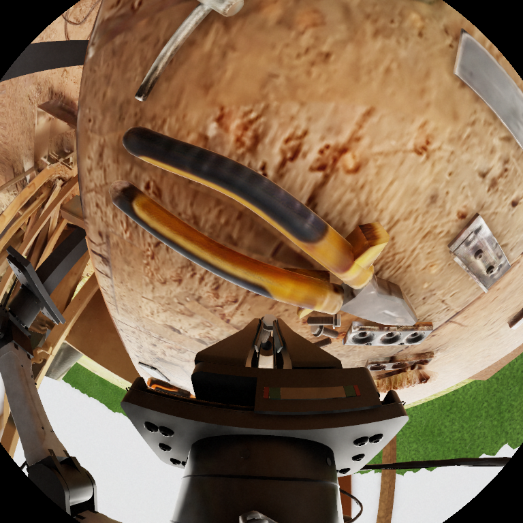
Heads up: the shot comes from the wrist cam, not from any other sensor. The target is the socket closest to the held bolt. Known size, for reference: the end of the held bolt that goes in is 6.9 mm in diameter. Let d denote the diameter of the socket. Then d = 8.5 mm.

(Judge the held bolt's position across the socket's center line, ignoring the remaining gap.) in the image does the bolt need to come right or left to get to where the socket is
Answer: right
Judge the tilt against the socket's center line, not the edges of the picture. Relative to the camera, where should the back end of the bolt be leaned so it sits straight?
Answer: Toward the camera
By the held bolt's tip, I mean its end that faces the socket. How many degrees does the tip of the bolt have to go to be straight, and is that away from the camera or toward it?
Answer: 8°, away from the camera
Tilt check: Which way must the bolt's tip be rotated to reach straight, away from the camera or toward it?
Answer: The tip must be rotated 8° away from the camera.
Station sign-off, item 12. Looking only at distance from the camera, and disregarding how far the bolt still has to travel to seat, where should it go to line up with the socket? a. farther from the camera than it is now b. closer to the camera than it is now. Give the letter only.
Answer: b
